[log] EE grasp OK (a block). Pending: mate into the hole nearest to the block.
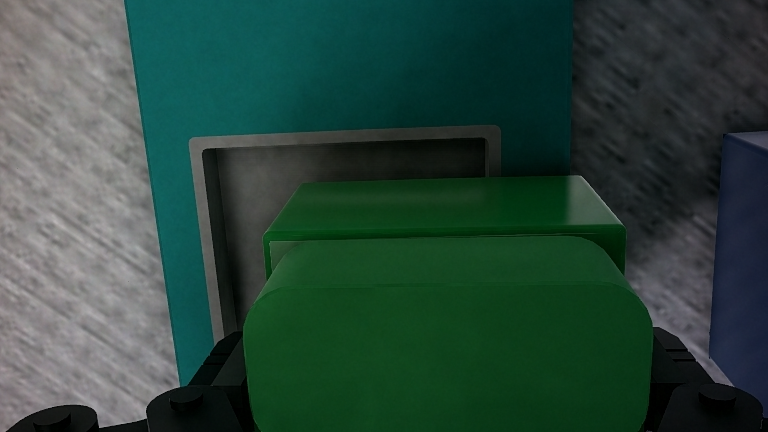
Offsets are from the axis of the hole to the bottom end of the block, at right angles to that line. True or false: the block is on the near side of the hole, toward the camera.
False
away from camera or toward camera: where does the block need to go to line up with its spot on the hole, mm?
toward camera, 4.6 mm
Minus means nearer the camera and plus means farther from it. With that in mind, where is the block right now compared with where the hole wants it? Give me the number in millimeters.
+4.6 mm
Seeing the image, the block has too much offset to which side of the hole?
The right
